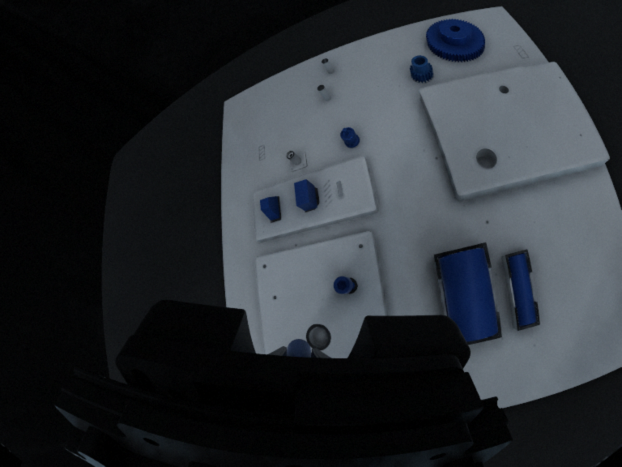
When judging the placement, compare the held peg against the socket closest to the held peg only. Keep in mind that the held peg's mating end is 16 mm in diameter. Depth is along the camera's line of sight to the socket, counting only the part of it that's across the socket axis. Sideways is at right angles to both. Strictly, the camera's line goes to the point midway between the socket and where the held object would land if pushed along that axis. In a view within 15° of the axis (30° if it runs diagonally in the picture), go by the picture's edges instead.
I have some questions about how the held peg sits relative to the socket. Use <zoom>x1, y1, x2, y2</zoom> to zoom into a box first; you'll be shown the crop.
<zoom>260, 290, 360, 390</zoom>
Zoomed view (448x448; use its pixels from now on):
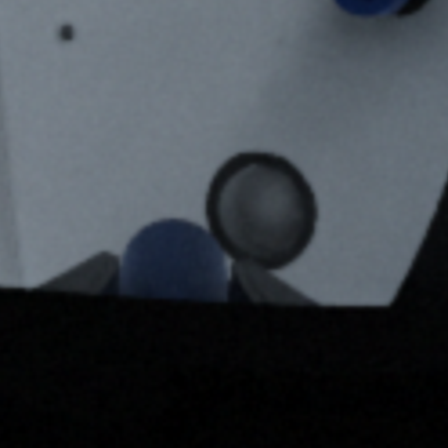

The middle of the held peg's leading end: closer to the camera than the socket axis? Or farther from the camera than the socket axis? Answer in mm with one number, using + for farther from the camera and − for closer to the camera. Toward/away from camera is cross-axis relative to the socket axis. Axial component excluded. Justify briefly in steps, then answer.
Leading end at x=173, y=267, socket at x=260, y=211
Gap along the axis ≈ 39.3 mm
Pushed straight in, it lands at x=276, y=229
Its miss has a component of 8.3 px closer to the camera
Scale that way ≈ 5.02 px/mm
Offset = 8.3 / 5.02 = 1.7 mm
Answer: -1.7

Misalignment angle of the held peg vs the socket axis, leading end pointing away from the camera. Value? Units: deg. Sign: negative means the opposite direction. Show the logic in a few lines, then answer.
Leading end at x=173, y=267
10 mm back along its center line: x=173, y=287
If it were straight, that would be at x=141, y=279
The difference has a component of 22.8 px closer to the camera
At about 5.91 px/mm, that's 22.8 / 5.91 = 3.9 mm
Its rear end leans asin(3.9 / 10) = 23° that way, so its leading end points farther from the camera
Answer: 23

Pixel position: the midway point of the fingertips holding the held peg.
x=168, y=281

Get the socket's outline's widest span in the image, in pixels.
94 px

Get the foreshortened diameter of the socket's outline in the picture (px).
85 px

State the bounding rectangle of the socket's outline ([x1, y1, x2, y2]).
[218, 165, 304, 257]

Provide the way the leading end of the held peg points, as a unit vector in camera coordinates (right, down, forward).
[-0.04, 0.11, 0.99]

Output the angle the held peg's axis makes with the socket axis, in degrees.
28°
